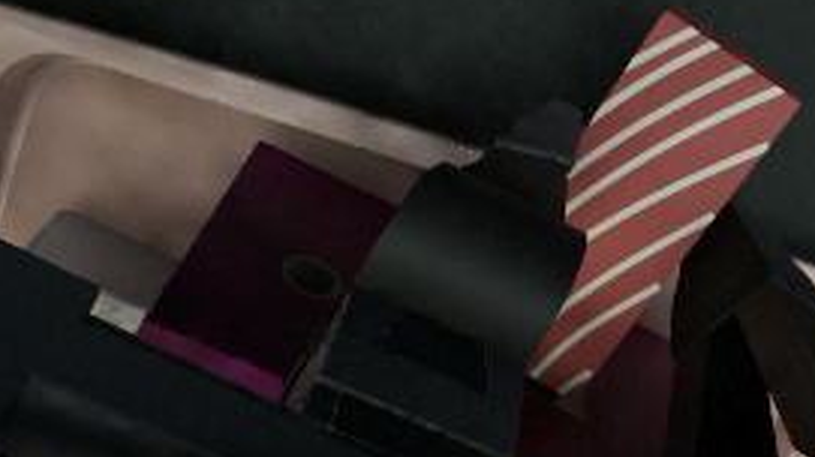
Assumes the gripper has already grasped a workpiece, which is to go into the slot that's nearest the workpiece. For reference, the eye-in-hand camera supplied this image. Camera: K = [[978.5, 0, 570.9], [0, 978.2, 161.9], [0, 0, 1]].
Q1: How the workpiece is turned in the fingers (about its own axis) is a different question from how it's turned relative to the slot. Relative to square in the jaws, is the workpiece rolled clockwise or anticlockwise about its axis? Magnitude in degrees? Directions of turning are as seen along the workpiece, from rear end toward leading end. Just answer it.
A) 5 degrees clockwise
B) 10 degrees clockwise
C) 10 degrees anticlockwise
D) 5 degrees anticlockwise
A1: B
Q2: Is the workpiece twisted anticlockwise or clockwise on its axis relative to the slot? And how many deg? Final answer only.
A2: clockwise, 12 degrees
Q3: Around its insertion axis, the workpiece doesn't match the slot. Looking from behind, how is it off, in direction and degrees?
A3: Clockwise by 12°
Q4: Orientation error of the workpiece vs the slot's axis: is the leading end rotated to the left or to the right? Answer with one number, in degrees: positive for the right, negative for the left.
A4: -1
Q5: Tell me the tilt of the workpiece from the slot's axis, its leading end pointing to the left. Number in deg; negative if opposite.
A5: +1
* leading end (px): [517, 353]
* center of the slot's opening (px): [510, 367]
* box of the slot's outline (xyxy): [444, 323, 572, 412]
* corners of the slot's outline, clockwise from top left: [448, 323], [571, 380], [572, 412], [444, 354]
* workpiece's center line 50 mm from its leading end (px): [660, 154]
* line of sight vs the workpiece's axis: 58 degrees
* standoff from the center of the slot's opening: 3.0 mm
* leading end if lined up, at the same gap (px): [517, 356]
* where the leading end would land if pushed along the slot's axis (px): [509, 364]
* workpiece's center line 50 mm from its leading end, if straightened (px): [655, 150]
